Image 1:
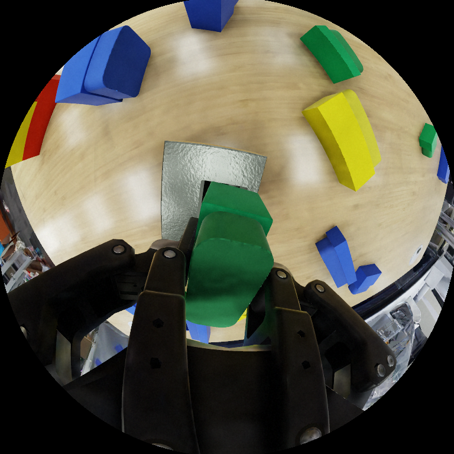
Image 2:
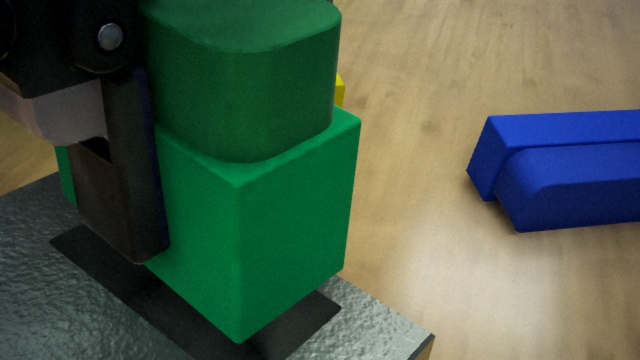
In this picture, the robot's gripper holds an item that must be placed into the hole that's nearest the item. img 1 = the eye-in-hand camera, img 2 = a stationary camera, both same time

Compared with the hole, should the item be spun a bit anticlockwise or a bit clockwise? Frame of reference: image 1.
anticlockwise
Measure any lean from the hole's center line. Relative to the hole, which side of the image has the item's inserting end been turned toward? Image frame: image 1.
Right
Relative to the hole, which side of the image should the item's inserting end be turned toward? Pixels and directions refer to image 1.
Left
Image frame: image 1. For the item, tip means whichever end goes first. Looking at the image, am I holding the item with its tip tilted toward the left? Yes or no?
No
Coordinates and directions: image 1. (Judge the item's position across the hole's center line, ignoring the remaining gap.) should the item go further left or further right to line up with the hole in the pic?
further left
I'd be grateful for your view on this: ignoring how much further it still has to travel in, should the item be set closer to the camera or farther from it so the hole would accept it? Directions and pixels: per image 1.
farther
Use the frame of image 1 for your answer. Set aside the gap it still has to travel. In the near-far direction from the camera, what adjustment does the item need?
Move it farther from the camera.
